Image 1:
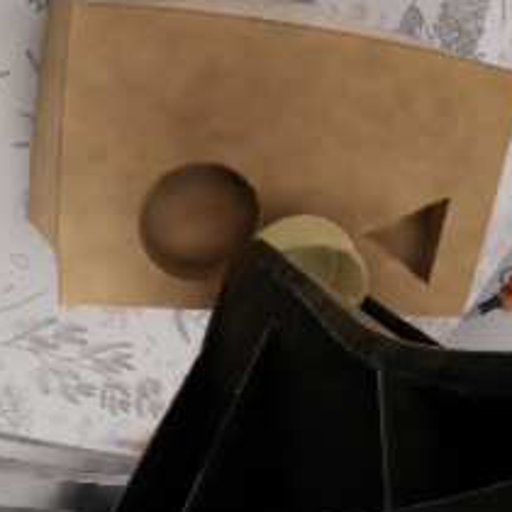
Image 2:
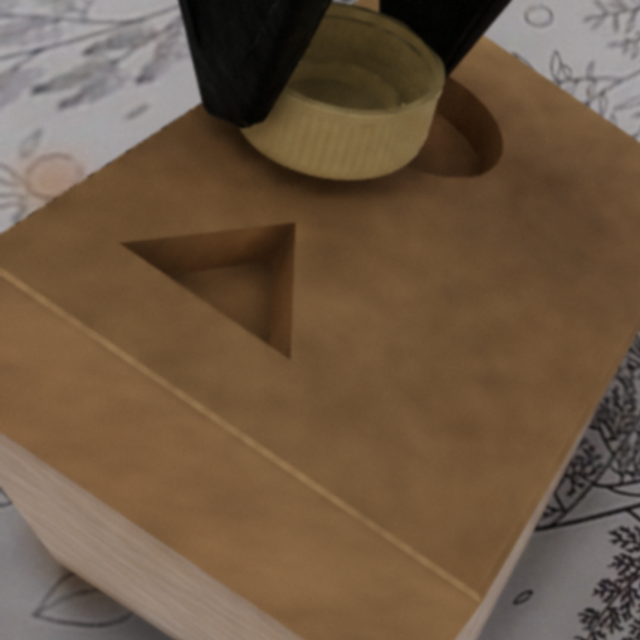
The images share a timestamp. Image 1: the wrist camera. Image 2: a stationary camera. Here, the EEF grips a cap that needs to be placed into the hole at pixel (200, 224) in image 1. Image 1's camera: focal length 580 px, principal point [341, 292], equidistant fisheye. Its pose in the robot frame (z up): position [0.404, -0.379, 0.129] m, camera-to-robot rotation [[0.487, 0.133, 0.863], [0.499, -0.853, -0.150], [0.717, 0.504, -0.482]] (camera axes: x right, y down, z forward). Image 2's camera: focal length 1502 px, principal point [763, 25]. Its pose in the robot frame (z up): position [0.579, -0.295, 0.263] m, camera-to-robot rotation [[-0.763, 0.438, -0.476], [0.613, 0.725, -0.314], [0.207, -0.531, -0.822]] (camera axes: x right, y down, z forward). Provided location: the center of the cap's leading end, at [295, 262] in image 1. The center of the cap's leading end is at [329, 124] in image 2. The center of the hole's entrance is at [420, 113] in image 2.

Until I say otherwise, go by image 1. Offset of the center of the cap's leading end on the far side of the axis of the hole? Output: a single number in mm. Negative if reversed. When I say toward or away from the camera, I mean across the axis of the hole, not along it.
+17
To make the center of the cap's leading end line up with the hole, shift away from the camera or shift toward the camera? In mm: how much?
17 mm toward
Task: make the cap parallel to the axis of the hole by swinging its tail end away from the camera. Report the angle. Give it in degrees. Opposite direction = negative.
-12.0
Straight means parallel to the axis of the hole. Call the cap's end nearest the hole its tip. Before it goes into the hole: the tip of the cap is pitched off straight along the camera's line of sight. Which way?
Toward the lens
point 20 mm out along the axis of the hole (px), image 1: [205, 254]
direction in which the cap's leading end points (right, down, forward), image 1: [-0.32, -0.60, 0.73]
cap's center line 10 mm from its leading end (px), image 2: [342, 73]
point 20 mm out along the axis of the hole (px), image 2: [471, 26]
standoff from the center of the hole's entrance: 5 mm
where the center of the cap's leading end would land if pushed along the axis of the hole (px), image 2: [317, 147]
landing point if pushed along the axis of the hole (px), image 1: [291, 255]
